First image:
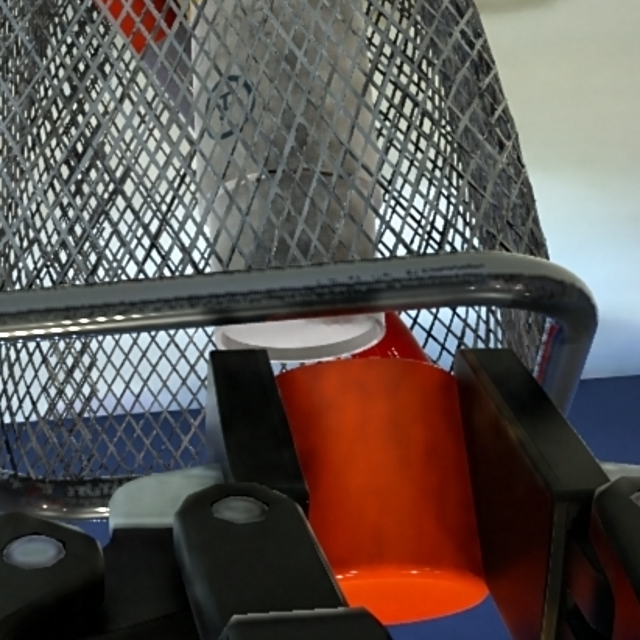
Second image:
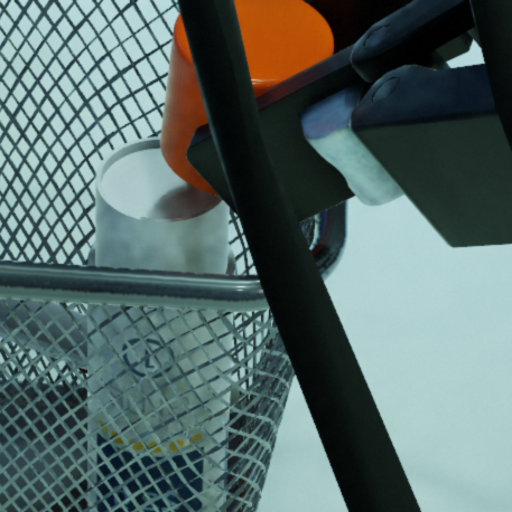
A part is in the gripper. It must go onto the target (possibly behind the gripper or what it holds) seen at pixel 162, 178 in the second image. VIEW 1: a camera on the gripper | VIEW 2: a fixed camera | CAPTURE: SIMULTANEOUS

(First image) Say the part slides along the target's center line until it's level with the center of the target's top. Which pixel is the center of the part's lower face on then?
[342, 299]
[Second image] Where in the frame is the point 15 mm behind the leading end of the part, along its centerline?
[248, 80]
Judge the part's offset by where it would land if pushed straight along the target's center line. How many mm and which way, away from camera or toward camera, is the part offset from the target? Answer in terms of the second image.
7 mm toward the camera.
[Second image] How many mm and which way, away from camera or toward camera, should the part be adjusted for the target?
7 mm away from the camera.
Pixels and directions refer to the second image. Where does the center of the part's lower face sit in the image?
[239, 147]
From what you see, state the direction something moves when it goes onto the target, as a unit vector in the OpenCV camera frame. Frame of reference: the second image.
[0.00, 0.75, 0.66]
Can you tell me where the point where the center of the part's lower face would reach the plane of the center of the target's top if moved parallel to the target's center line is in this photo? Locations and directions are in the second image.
[236, 206]
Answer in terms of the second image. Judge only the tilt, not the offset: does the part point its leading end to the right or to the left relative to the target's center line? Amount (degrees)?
4° left
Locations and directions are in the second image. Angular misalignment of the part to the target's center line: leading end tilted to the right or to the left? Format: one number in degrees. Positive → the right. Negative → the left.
-4
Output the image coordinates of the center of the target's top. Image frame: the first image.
[299, 336]
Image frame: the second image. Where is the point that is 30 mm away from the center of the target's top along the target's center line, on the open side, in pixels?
[166, 42]
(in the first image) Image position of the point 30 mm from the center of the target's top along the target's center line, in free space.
[316, 557]
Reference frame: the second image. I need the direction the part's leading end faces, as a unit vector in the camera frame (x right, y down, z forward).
[-0.07, 0.73, 0.68]
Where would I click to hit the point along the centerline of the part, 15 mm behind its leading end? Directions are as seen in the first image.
[364, 516]
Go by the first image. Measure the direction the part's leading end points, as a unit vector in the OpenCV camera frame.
[-0.02, -0.87, 0.49]
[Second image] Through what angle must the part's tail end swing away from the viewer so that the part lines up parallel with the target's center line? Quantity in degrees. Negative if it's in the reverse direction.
+1
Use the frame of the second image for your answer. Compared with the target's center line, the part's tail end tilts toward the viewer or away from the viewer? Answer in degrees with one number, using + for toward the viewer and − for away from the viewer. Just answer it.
+1
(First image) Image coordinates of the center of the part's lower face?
[351, 397]
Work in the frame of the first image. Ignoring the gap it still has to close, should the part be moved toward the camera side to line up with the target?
No
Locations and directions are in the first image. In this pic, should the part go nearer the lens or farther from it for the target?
Farther
